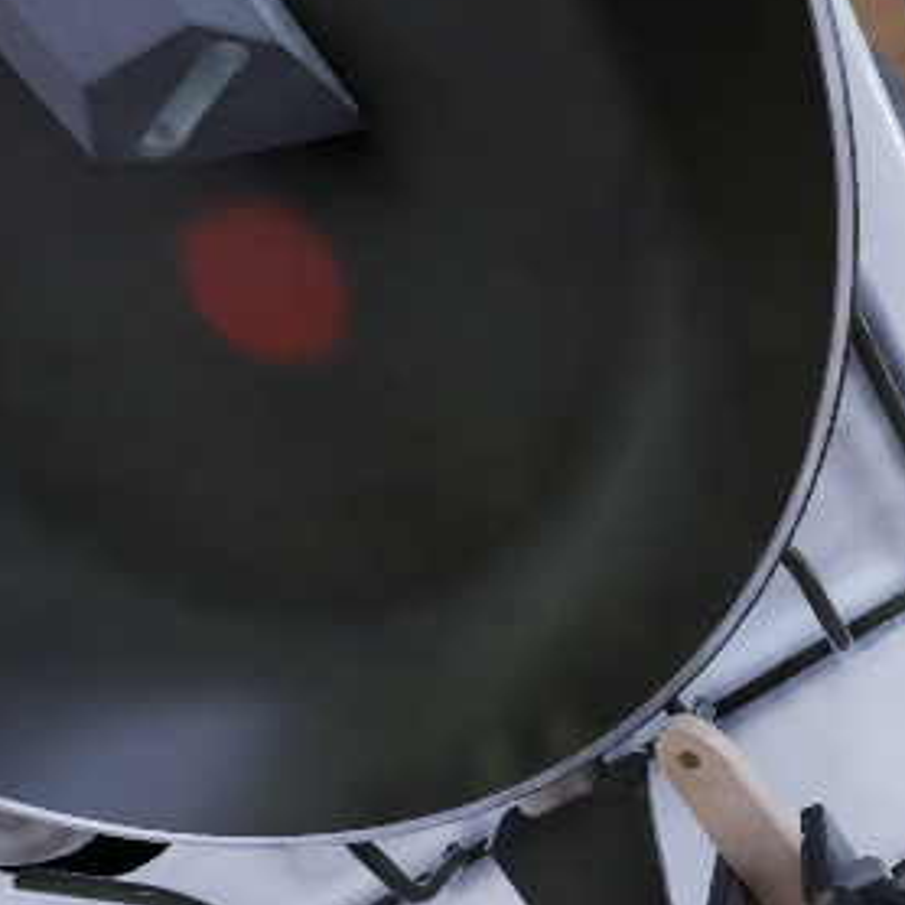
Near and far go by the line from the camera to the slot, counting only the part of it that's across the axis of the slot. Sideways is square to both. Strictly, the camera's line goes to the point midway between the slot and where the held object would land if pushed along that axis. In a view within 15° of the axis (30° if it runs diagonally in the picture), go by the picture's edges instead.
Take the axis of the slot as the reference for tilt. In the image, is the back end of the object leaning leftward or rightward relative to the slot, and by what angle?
Leftward, 2°
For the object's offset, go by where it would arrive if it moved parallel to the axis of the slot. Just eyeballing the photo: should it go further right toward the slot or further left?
It should go further right.
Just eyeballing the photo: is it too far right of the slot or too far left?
It's too far left.
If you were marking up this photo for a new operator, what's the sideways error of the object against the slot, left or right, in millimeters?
Left, 3.2 mm
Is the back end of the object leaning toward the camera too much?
Yes
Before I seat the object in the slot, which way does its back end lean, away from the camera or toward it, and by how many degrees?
Toward the camera, by 3 degrees.
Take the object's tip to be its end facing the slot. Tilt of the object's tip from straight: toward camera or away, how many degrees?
Away, 3°
